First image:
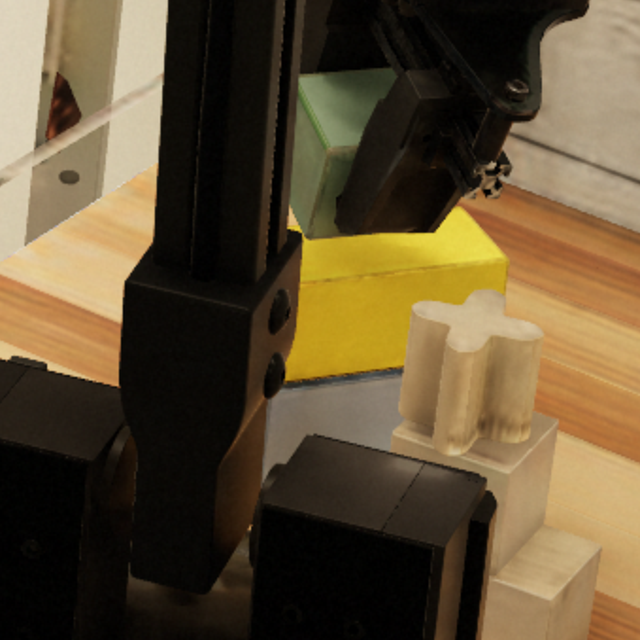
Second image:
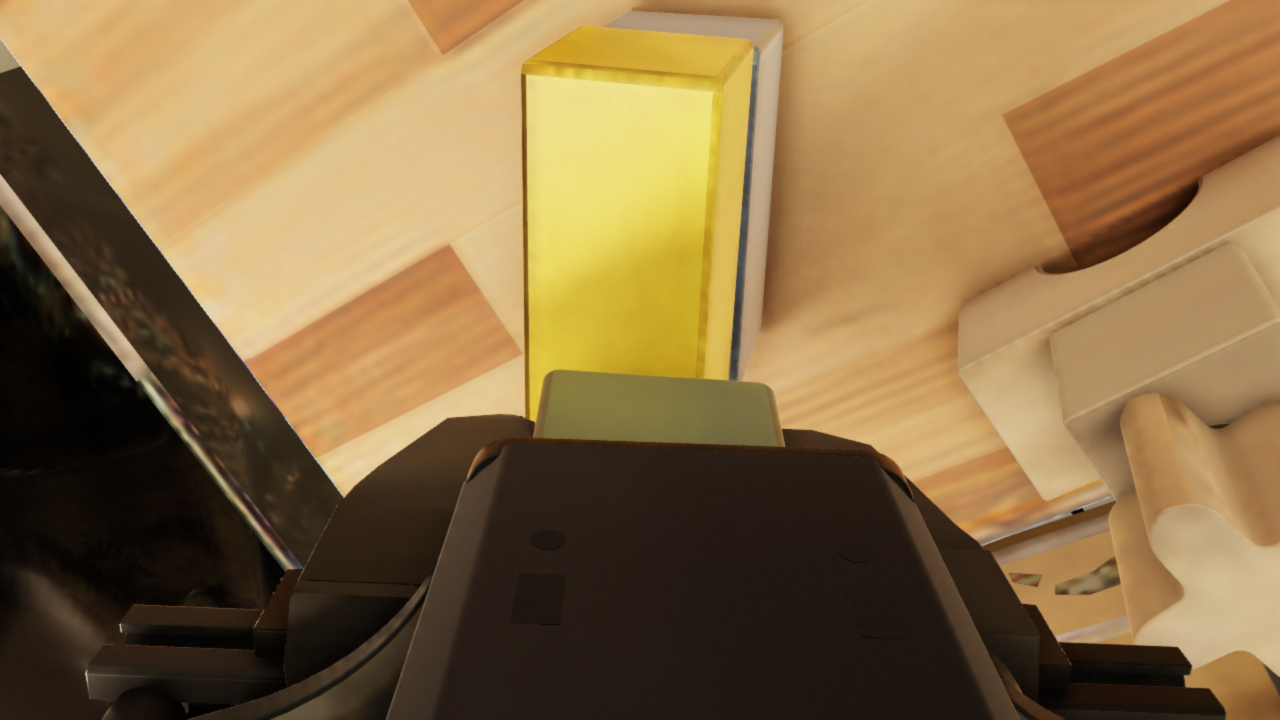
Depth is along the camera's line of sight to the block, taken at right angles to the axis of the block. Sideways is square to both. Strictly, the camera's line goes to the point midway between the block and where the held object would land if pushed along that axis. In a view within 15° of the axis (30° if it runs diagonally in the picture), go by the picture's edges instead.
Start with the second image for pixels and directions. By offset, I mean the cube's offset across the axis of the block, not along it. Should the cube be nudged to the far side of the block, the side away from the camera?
No
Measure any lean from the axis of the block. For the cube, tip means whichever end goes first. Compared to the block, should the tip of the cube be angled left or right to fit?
Right.
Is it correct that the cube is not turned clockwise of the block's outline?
No
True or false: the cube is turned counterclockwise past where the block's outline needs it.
False
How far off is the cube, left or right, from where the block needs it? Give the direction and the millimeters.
17.9 mm right
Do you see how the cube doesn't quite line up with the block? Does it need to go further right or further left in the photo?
It needs to go further left.
